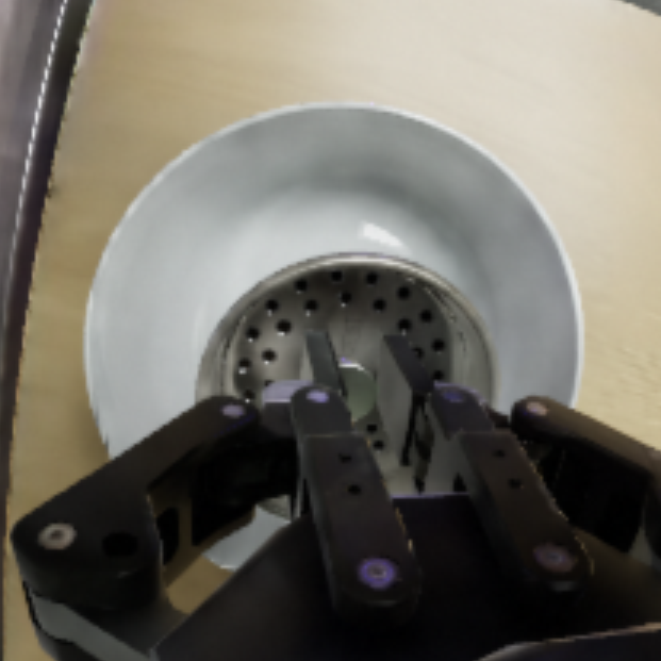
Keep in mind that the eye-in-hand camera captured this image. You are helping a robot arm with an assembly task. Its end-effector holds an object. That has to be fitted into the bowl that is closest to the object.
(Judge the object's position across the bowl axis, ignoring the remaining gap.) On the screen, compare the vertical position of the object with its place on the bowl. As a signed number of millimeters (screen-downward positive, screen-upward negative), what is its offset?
-3.0 mm
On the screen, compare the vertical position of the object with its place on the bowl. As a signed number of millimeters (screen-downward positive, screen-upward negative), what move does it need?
+3.0 mm
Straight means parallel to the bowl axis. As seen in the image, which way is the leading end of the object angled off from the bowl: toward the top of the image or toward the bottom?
top
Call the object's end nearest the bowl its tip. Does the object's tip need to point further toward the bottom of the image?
Yes
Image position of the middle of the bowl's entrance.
(337, 363)
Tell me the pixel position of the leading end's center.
(343, 369)
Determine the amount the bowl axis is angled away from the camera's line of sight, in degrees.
11
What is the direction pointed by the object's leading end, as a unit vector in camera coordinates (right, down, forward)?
[0.04, -0.33, 0.94]
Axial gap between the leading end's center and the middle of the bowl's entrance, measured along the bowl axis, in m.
Unclear from nearly end-on: roughly 0.0090 to 0.0300 m. A side view would settle it.
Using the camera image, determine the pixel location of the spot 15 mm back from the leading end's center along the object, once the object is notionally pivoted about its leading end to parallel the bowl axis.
(345, 380)
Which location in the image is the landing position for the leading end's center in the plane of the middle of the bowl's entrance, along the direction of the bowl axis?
(339, 354)
